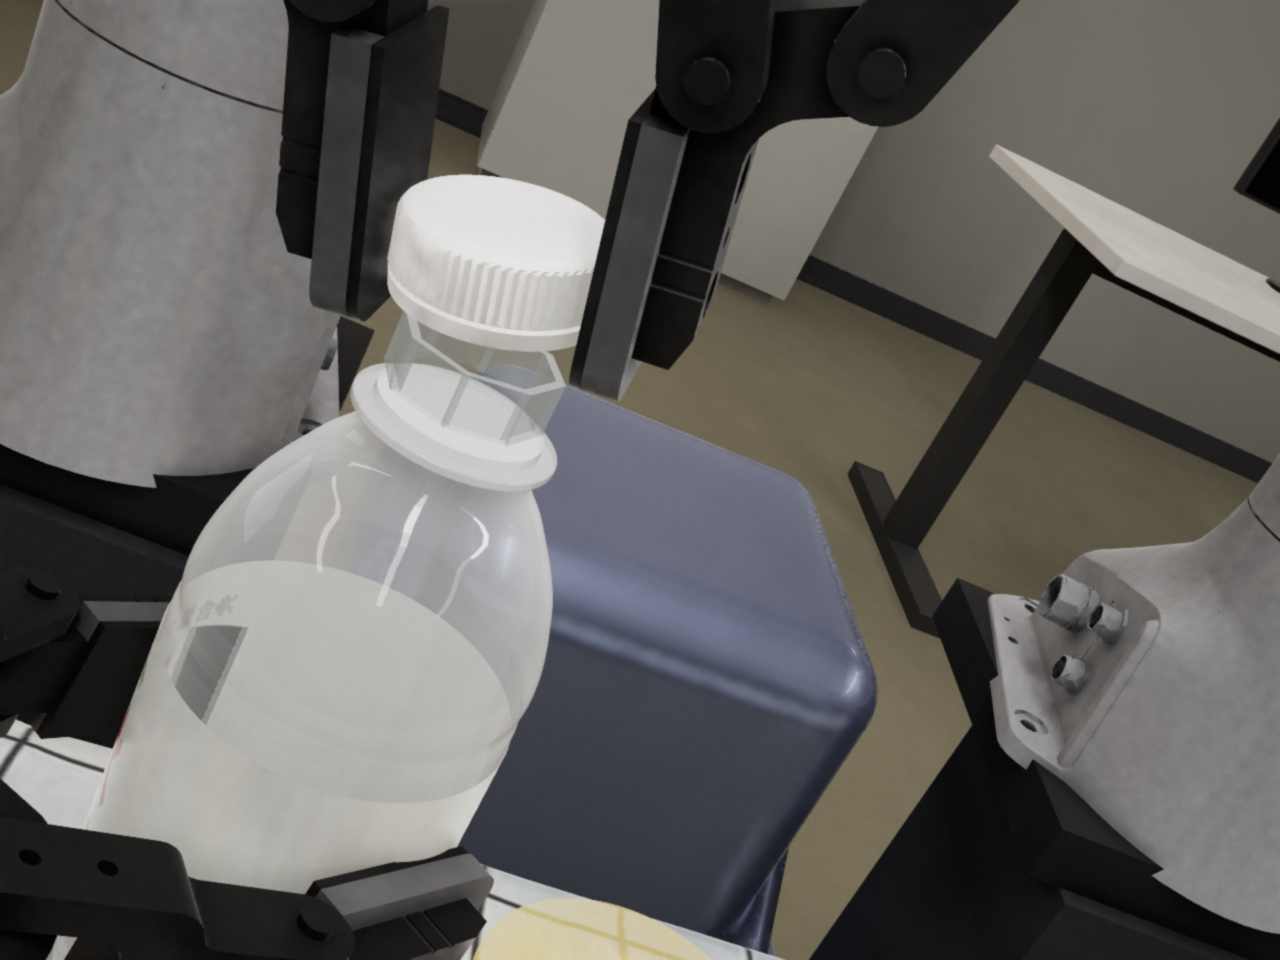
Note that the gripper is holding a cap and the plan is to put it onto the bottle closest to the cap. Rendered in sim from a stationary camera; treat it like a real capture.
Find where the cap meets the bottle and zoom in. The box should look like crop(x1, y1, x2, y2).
crop(340, 160, 660, 480)
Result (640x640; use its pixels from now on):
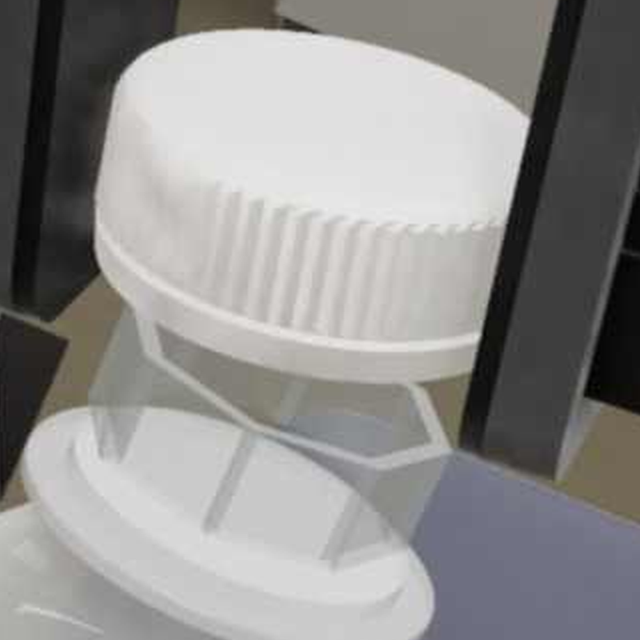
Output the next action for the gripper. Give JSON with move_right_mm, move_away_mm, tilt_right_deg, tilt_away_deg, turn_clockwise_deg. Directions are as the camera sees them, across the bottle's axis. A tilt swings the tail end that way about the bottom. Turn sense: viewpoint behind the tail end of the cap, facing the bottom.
{"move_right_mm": 1.3, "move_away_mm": 2.5, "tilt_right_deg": 12, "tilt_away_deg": 6, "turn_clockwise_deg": 0}
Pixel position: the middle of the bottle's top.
(289,373)
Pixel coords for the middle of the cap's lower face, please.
(311,279)
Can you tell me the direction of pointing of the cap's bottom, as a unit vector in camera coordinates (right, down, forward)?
[-0.22, 0.83, 0.51]
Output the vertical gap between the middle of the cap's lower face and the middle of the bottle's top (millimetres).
7.8 mm
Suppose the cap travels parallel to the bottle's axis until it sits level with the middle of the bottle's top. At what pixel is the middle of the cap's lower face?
(267,378)
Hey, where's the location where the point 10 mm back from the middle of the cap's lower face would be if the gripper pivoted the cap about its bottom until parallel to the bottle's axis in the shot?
(370,148)
